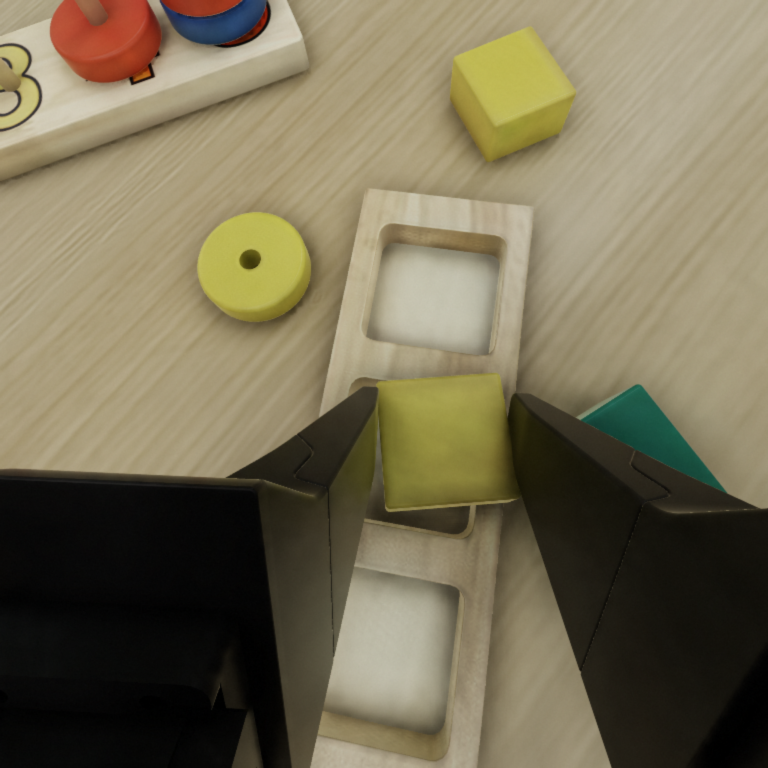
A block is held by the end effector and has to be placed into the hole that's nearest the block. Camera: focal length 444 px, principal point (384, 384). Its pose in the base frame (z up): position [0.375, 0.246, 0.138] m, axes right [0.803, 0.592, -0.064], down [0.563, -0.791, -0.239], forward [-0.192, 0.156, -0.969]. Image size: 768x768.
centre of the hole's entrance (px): (408, 454)
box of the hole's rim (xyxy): [324, 374, 490, 542]
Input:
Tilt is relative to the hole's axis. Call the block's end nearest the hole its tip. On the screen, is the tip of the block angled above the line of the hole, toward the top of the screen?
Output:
No
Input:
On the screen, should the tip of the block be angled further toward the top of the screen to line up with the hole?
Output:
Yes
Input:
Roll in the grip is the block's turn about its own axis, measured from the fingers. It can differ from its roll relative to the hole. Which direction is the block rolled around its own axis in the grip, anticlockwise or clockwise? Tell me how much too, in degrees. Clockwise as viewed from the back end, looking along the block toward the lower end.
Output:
7° anticlockwise
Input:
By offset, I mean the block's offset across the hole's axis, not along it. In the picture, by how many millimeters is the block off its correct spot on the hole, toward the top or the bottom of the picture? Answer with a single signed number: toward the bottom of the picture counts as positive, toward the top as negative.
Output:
-1.7 mm
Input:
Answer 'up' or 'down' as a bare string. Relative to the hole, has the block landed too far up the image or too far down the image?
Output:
up
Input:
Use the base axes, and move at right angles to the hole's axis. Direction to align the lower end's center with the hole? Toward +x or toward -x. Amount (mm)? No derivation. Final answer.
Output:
5.8 mm -x
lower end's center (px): (440, 445)
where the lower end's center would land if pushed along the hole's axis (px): (439, 447)
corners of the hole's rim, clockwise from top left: (351, 374), (490, 395), (472, 542), (324, 514)
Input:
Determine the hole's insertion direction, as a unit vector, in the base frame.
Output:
[0.00, 0.00, -1.00]
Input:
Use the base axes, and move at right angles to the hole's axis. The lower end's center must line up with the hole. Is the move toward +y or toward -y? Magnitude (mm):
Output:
6.4 mm -y
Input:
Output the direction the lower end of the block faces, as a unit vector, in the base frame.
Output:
[0.02, -0.12, -0.99]
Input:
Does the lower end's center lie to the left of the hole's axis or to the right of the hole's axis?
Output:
right
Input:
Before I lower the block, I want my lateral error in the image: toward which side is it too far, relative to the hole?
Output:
The right.
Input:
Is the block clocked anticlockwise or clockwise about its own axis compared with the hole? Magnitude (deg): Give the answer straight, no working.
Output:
14° anticlockwise
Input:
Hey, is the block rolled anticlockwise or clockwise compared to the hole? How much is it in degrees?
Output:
14° anticlockwise
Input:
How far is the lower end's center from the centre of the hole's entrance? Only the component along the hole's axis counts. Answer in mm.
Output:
Hard to tell when looking along the axis: about 0 to 11 mm. A look from the side would settle it.
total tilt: 7°
